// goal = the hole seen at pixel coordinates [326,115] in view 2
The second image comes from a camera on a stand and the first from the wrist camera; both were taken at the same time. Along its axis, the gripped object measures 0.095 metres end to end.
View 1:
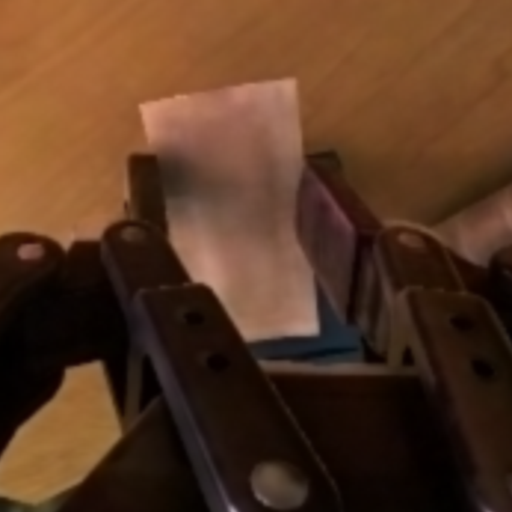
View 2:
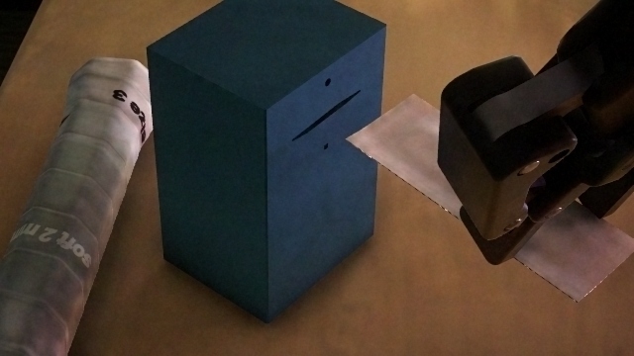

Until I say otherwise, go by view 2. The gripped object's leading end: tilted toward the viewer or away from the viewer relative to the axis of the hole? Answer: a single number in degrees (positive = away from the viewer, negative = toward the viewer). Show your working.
Leading end at [379, 116]
50 mm back along its center line: [494, 194]
If it were straight, that would be at [502, 178]
The difference has a component of 1.7 px away from the viewer
At about 1.12 px/mm, that's 1.7 / 1.12 = 1.5 mm
Its back end leans asin(1.5 / 50) = 2° that way, so its leading end points toward the viewer
=> -2

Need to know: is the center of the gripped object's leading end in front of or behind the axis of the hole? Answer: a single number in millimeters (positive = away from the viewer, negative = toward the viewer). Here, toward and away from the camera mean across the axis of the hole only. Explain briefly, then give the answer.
View 2: leading end at [379, 116], hole at [326, 115]
View 1: leading end at [259, 340], hole at [301, 357]
Let g be the gap along the axis, d the offset away from view 2's camera, and s the offset downward in view 2
s ≈ -7.8 mm
In view 2 it looks 16.3 mm out along the axis: 0.87 g + 0.49 d = 16.3
In view 1 it looks -11.2 mm across the axis (right is positive): -0.73 d + 0.69 s = -11.2
Solving: g = 14.2 mm, d = 8.0 mm
=> 8.0

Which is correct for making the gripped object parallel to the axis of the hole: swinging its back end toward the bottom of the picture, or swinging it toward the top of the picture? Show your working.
Leading end at [379, 116]
50 mm back along its center line: [494, 194]
If it were straight, that would be at [502, 178]
The difference has a component of 18.2 px toward the bottom of the picture
At about 3.08 px/mm, that's 18.2 / 3.08 = 5.9 mm
Its back end leans asin(5.9 / 50) = 7° that way, so its leading end points toward the top of the picture
=> Up
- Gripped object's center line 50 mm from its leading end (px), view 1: [239, 227]
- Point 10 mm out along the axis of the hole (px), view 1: [298, 341]
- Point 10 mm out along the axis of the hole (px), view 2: [349, 126]
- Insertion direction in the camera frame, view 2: [-0.77, -0.42, 0.48]
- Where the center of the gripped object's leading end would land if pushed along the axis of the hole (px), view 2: [347, 100]
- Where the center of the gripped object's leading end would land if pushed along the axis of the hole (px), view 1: [265, 362]
